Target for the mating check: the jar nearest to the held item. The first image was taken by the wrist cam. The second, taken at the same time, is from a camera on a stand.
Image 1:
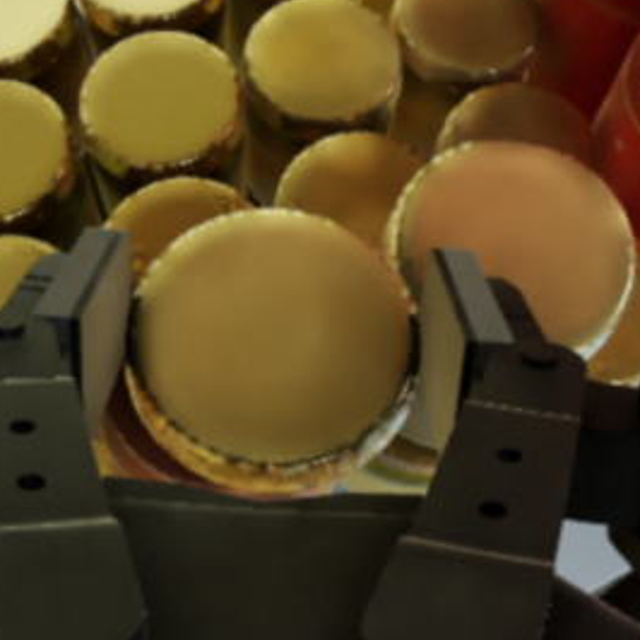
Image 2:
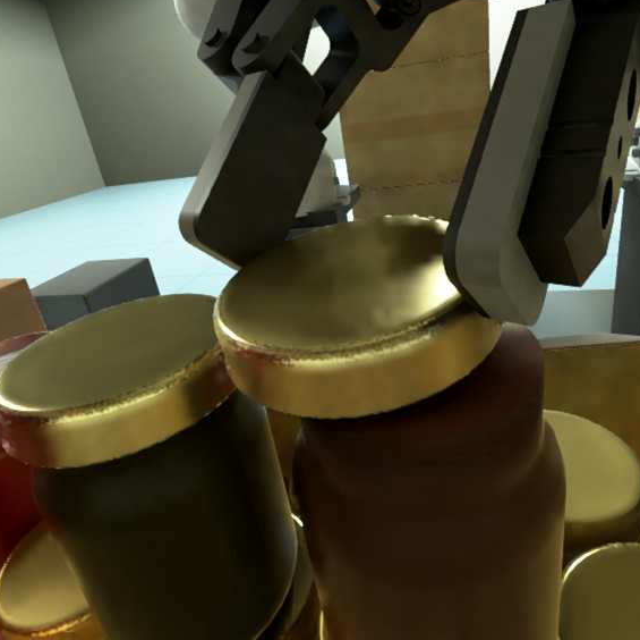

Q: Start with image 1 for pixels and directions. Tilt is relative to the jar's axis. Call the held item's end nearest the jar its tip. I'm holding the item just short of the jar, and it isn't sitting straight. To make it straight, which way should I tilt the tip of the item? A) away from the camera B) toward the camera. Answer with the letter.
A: A

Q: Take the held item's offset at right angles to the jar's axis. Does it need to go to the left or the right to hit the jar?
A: left

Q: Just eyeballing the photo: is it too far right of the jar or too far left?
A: It's too far right.
